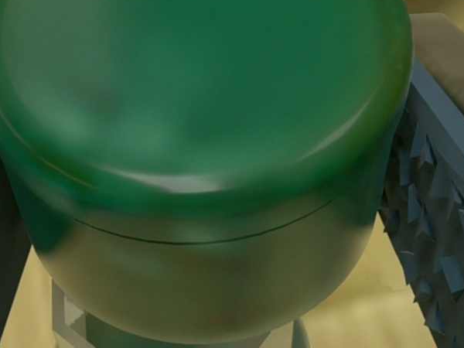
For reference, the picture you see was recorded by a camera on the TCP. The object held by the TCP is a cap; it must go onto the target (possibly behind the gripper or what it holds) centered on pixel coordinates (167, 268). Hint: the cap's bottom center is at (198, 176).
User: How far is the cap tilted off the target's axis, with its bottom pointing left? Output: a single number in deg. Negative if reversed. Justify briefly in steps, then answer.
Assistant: Bottom at (198, 176)
20 mm back along its center line: (189, 39)
If it were straight, that would be at (189, 39)
The difference has a component of 0.4 px left
At about 12.34 px/mm, that's 0.4 / 12.34 = 0.0 mm
Its back end leans asin(0.0 / 20) = 0° that way
=> 0
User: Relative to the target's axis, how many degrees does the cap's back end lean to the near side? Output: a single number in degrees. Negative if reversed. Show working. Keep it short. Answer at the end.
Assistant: If it were straight, the cap would be seen about 34° from end-on
It's seen about 33° from end-on
Its back end leans 34 - 33 = 1° to the near side, so its bottom points to the far side
=> 1
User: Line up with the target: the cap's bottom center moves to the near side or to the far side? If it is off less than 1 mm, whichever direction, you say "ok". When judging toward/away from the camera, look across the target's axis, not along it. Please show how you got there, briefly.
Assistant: Bottom at (198, 176), target at (167, 268)
Gap along the axis ≈ 19.0 mm
Pushed straight on, it lands at (204, 269)
Its miss has a component of 4.7 px to the near side
Scale that way ≈ 8.0 px/mm
Offset = 4.7 / 8.0 = 0.6 mm
=> ok
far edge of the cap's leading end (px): (183, 45)
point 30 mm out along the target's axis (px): (146, 106)
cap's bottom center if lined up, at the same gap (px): (155, 175)
